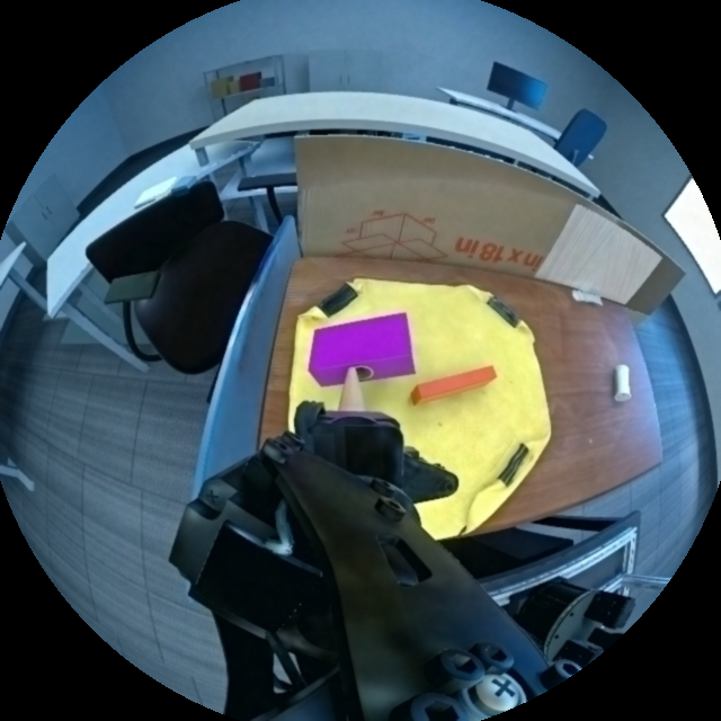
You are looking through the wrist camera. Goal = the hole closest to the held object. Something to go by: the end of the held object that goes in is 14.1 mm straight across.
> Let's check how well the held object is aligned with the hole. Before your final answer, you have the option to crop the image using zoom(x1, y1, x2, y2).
zoom(270, 330, 390, 450)
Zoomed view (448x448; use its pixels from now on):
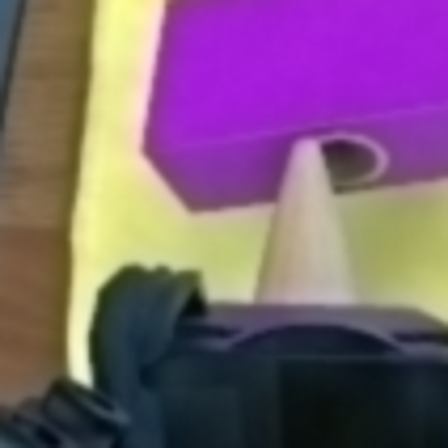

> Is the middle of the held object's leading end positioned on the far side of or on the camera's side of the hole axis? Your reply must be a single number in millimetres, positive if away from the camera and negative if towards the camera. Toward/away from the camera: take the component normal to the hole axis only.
-7.9

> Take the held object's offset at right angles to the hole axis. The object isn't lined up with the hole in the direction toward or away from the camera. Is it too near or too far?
Too near

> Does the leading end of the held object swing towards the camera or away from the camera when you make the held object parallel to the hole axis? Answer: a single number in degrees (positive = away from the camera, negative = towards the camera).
18

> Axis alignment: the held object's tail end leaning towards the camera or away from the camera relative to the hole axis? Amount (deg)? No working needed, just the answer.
18 degrees away
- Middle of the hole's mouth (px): (341, 161)
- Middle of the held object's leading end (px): (306, 137)
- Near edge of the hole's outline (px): (342, 139)
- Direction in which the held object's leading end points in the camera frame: [0.02, -0.95, 0.32]
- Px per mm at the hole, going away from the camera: 2.8

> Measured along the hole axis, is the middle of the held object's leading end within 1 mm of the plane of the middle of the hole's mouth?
Yes
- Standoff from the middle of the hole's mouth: 0.2 mm
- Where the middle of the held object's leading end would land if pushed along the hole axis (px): (306, 136)
